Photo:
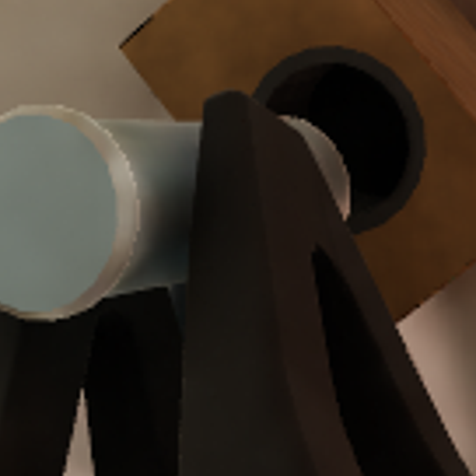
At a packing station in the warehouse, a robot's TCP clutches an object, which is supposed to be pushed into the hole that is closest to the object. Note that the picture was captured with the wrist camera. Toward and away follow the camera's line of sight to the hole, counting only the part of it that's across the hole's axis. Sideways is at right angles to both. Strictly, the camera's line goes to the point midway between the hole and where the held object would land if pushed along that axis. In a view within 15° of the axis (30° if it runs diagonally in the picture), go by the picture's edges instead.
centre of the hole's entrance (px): (331, 140)
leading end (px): (280, 192)
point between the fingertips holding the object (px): (169, 138)
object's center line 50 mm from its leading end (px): (34, 211)
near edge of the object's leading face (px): (347, 163)
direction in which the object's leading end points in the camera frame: [0.45, 0.12, 0.88]
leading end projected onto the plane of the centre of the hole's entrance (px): (337, 166)
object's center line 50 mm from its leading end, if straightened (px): (76, 286)
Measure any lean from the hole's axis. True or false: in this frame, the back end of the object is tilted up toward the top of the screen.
True
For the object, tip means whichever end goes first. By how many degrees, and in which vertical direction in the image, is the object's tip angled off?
8° down
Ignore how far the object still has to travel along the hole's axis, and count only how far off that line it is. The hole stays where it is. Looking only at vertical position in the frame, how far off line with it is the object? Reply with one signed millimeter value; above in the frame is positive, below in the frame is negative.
-3.1 mm
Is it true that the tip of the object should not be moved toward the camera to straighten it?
Yes
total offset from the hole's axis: 3.2 mm
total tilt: 8°
